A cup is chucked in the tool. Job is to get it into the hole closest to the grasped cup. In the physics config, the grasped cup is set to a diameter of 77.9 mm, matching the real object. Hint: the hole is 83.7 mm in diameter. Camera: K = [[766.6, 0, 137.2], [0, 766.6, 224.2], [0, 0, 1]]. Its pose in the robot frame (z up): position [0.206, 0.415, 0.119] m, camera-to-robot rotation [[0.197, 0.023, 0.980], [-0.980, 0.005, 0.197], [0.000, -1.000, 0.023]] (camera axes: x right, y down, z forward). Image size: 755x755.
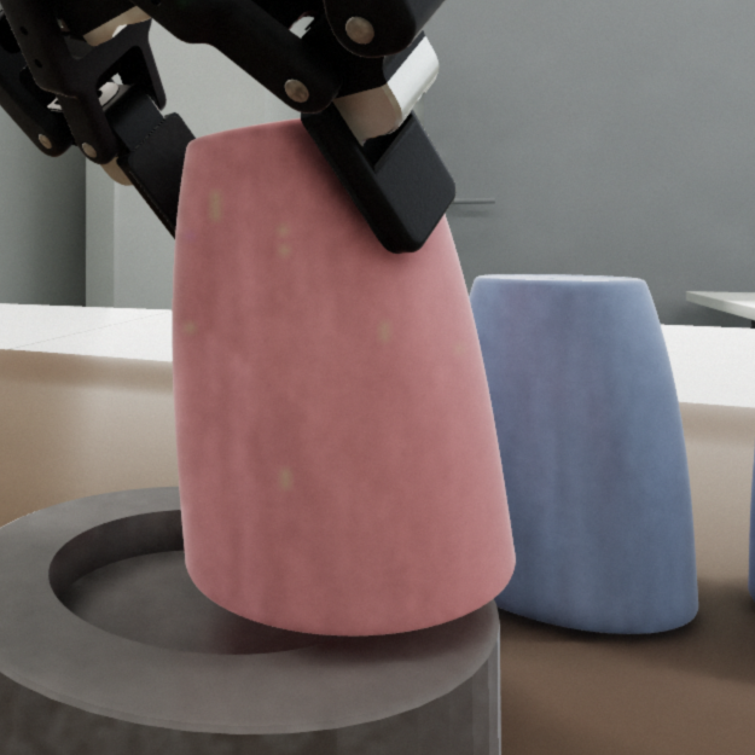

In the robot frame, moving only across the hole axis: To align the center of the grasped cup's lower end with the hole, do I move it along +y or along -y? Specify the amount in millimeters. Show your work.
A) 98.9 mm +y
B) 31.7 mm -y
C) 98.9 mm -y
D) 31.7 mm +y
Move right ≈ -31.7 mm, along [0.02, -1.00, 0.00]
Move to the far side ≈ -0.4 mm, along [1.00, 0.02, 0.00]
y: -31.7 × -1.0 + -0.4 × 0.02 = 31.7 mm
Answer: D

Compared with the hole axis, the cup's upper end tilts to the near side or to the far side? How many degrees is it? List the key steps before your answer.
If it were straight, the cup would be seen about 69° from end-on
It's seen about 65° from end-on
Its upper end leans 69 - 65 = 4° to the near side, so its lower end points to the far side
Answer: 4° to the near side

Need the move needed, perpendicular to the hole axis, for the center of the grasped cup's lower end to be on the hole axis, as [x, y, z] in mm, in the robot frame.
[-1.0, 31.7, 0.0]

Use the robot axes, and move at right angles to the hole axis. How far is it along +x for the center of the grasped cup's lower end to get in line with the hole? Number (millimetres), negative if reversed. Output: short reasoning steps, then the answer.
Move right ≈ -31.7 mm, along [0.02, -1.00, 0.00]
Move to the far side ≈ -0.4 mm, along [1.00, 0.02, 0.00]
x: -31.7 × 0.02 + -0.4 × 1.0 = -1.0 mm
Answer: -1.0

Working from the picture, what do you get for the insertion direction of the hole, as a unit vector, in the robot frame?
[0.00, 0.00, -1.00]

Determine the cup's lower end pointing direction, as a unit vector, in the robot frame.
[0.07, -0.11, -0.99]

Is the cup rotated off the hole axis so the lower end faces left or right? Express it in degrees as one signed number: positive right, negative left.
+6

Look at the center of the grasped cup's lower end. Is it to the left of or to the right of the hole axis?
Right

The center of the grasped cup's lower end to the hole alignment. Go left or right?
Left
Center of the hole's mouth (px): (213, 566)
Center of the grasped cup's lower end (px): (341, 548)
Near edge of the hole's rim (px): (197, 652)
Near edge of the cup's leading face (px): (359, 638)
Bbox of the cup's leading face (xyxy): [186, 488, 516, 638]
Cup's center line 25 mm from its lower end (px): (330, 448)
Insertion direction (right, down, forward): [0.00, 1.00, -0.02]
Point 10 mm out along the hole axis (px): (213, 526)
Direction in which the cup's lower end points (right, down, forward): [0.12, 0.99, 0.02]
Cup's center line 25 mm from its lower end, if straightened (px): (341, 446)
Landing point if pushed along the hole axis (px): (341, 575)
